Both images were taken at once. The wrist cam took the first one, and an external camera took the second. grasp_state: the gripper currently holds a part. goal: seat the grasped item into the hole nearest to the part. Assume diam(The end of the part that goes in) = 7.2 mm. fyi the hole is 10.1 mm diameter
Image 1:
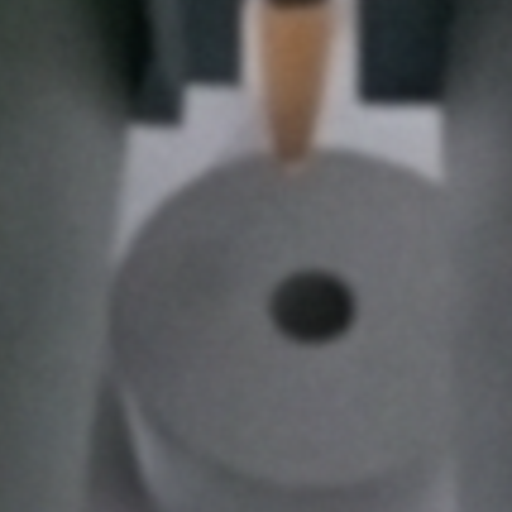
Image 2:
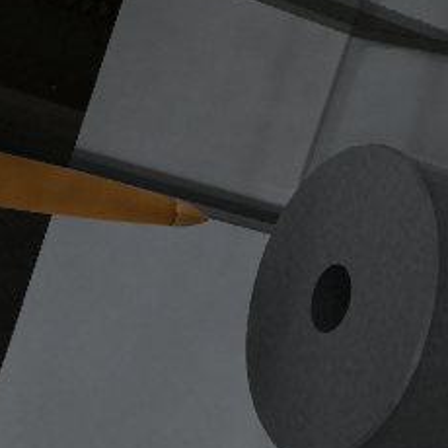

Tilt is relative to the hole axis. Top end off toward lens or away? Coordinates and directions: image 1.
toward
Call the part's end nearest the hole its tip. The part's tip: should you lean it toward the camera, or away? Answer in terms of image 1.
toward
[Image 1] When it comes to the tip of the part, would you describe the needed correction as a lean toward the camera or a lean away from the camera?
Toward
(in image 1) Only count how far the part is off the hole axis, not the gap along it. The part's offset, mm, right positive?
-2.7 mm
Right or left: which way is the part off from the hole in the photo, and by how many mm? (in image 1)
Left, 2.7 mm
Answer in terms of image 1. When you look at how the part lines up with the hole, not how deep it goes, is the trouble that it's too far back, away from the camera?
Yes
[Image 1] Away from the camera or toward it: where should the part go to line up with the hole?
Toward it
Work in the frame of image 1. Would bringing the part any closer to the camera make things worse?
No
